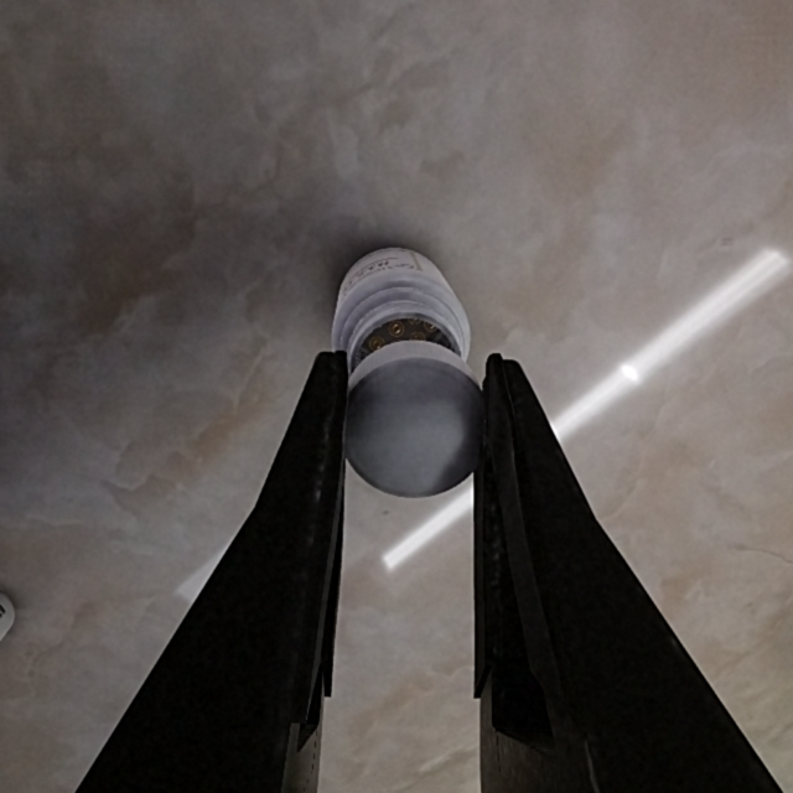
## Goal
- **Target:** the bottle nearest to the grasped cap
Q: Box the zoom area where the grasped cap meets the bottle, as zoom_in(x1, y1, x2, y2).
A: zoom_in(250, 250, 510, 510)
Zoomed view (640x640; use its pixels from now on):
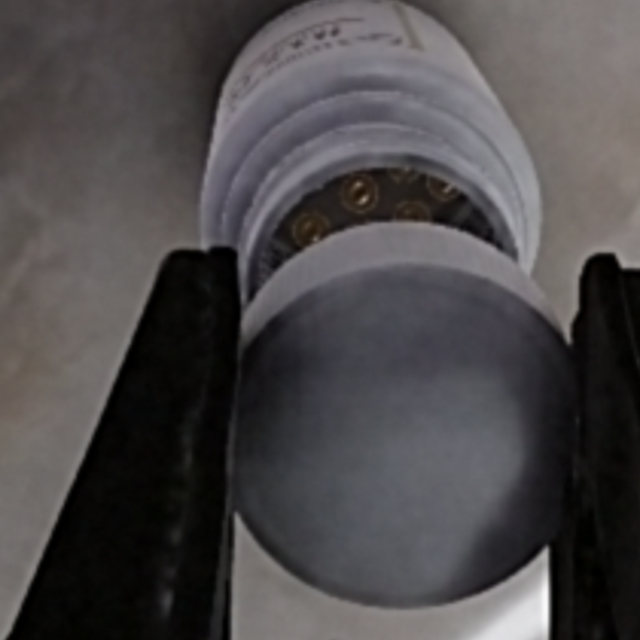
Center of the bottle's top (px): (383, 289)
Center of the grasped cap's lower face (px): (398, 387)
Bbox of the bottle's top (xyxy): [244, 154, 519, 413]
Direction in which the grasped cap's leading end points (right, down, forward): [-0.02, -0.33, 0.94]
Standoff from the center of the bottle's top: 7.6 mm
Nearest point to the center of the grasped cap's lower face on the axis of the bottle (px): (390, 322)
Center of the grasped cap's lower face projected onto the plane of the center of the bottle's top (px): (392, 351)

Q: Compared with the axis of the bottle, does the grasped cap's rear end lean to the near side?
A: Yes

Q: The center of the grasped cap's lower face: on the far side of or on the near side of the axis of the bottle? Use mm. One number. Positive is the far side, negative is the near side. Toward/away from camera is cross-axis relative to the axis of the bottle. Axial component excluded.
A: +6.0

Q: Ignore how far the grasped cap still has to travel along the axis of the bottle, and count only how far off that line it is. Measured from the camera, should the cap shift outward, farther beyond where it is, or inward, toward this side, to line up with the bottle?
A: Inward
